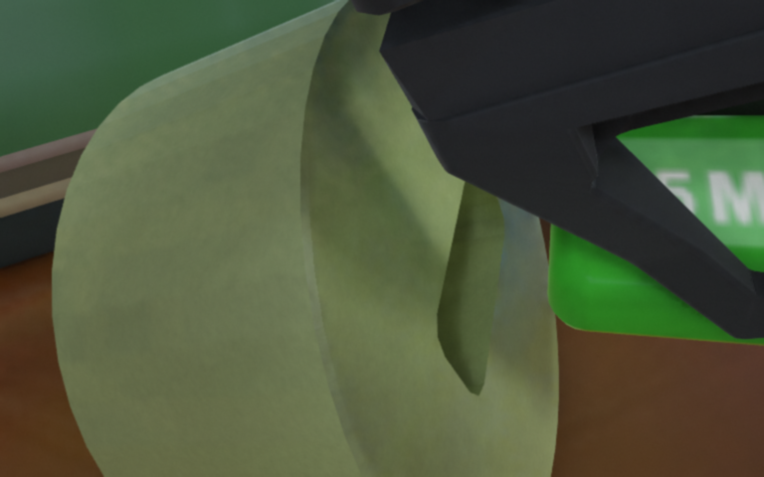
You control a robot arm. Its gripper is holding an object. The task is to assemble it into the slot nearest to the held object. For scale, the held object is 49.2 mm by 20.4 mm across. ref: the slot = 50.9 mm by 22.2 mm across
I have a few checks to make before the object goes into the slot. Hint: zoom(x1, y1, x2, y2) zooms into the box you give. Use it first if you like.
zoom(324, 37, 764, 477)
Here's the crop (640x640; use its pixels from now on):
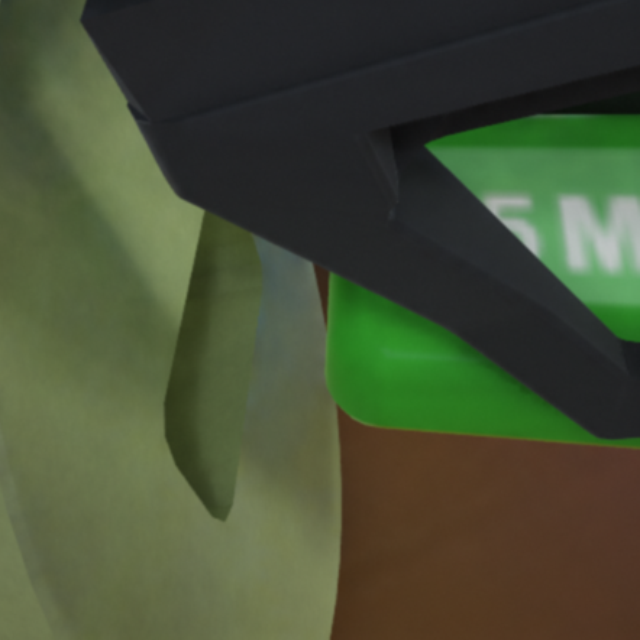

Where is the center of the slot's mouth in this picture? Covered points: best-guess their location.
(221, 335)

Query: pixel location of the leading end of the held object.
(330, 261)

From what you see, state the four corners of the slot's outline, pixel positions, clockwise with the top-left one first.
(214, 161), (265, 263), (228, 539), (156, 438)

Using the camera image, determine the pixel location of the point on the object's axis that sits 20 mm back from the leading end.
(472, 266)

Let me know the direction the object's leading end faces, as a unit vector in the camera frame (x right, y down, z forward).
[-0.97, -0.05, 0.26]

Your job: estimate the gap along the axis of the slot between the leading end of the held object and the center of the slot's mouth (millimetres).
12.3

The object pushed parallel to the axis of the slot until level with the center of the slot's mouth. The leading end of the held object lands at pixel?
(252, 276)

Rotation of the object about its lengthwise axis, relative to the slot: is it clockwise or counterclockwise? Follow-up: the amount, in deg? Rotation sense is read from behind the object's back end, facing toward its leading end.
5.8° counterclockwise

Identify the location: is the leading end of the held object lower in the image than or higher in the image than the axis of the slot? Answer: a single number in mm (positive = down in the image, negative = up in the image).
-7.8

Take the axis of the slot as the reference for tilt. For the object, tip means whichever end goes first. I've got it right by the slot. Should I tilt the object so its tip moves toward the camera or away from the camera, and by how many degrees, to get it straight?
Tip away from the camera, 14.0°

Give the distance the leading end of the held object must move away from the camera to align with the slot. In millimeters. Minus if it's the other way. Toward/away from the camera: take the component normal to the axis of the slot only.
-18.3

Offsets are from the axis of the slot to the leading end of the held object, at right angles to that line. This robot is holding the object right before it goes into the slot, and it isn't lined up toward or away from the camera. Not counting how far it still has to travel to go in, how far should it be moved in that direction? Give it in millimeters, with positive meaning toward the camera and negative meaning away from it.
+18.3 mm

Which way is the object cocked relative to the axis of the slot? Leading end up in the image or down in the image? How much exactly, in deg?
13.2° up
